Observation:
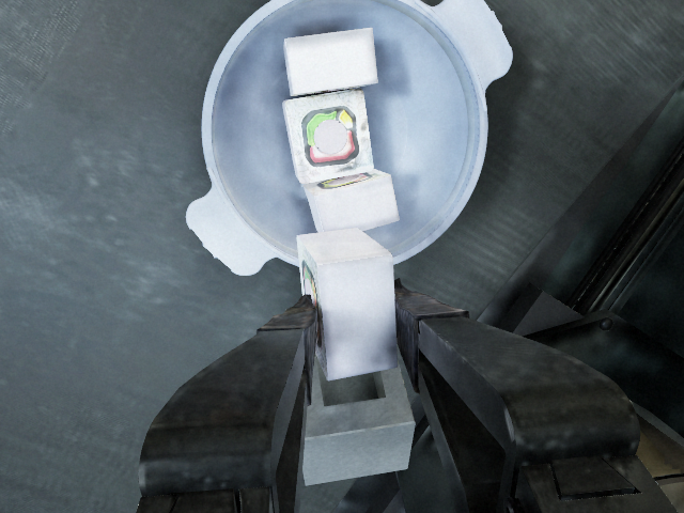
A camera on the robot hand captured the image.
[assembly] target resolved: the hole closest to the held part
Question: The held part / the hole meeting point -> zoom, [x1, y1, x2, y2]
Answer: [250, 133, 630, 513]
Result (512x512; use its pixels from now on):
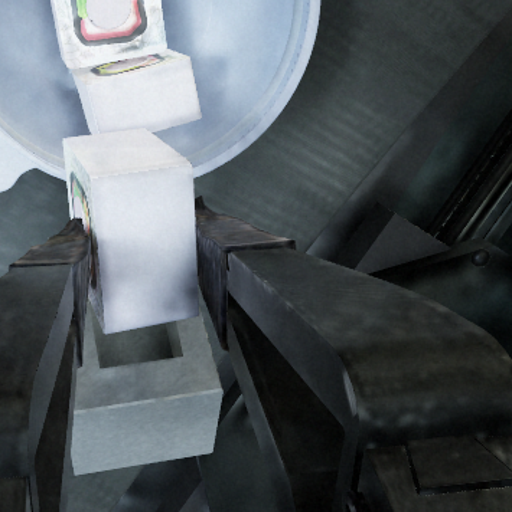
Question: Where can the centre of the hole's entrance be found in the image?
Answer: (130, 302)
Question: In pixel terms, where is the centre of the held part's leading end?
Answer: (131, 290)
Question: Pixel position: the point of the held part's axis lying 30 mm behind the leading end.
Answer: (122, 177)
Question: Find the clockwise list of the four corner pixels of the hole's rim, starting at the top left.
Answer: (83, 255), (157, 246), (184, 356), (98, 369)
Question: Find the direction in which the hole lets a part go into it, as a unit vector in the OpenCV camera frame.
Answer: [0.02, 0.72, 0.69]
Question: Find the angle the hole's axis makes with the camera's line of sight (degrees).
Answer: 35°
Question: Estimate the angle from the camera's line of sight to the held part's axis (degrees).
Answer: 63°
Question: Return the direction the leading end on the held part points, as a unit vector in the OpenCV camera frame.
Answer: [0.07, 0.96, 0.28]
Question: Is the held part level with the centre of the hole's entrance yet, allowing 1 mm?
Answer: no
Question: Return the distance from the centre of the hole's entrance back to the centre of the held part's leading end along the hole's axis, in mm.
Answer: 32.6 mm
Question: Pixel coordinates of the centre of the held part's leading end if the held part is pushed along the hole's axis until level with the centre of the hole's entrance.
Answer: (133, 358)
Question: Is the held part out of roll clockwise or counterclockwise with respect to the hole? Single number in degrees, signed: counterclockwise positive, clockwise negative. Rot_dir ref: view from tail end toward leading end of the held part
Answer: 7
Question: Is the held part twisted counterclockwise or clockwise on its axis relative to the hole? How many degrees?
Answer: counterclockwise, 7°
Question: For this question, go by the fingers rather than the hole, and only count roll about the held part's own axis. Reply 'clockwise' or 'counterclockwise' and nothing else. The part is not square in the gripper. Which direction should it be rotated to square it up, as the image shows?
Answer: clockwise
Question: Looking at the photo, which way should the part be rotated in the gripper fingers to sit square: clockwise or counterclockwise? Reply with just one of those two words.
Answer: clockwise
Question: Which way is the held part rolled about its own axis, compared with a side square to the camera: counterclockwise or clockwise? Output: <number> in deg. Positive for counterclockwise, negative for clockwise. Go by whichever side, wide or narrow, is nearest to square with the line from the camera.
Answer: 13
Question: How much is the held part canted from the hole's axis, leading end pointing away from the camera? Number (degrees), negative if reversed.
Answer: -27
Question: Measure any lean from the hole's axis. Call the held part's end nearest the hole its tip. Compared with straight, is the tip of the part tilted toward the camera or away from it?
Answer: The tip is tilted 27° toward the camera.
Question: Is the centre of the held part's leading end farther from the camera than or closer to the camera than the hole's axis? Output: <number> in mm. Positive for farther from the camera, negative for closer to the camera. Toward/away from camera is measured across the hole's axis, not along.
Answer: -18.9
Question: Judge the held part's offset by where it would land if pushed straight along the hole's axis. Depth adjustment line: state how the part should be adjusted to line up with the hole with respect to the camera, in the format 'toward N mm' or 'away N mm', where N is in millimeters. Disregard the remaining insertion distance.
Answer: away 18.9 mm
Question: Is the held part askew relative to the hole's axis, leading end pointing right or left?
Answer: right
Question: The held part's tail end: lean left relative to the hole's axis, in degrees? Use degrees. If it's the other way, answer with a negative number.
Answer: 3
